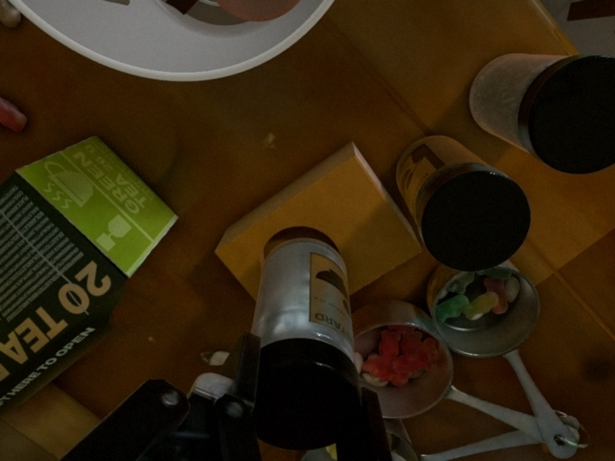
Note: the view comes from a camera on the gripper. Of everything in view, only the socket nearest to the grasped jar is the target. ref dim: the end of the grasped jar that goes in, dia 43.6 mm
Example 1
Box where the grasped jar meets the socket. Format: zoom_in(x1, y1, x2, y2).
zoom_in(160, 180, 440, 460)
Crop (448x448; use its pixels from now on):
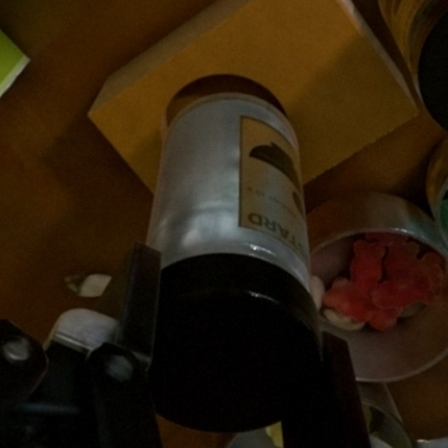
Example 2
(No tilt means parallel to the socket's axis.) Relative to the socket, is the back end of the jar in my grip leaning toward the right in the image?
Yes
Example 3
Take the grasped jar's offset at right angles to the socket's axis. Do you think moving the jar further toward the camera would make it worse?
Yes
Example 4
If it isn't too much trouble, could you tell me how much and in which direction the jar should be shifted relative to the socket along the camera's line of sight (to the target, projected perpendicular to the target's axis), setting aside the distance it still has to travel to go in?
2 mm away from the camera
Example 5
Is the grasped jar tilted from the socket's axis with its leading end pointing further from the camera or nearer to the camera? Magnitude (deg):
7° nearer
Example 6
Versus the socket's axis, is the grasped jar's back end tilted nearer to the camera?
no
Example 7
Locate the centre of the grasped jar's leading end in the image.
(230, 149)
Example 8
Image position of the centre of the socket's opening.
(225, 134)
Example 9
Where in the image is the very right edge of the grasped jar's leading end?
(296, 155)
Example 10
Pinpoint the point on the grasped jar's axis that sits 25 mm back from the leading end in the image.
(228, 194)
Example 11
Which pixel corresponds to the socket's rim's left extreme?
(160, 127)
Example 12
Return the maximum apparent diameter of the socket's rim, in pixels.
130
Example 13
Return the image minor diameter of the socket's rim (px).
118
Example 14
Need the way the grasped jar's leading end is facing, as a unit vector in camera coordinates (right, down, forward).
[0.01, -0.46, 0.89]
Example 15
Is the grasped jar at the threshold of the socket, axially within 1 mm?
no
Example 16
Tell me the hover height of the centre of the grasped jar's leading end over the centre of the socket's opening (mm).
16
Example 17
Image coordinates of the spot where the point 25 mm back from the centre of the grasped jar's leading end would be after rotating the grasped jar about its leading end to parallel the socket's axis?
(226, 186)
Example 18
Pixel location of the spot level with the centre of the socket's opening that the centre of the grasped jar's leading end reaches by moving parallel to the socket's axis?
(232, 129)
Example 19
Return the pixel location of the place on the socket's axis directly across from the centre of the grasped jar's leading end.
(222, 155)
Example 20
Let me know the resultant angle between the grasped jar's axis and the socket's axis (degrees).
7
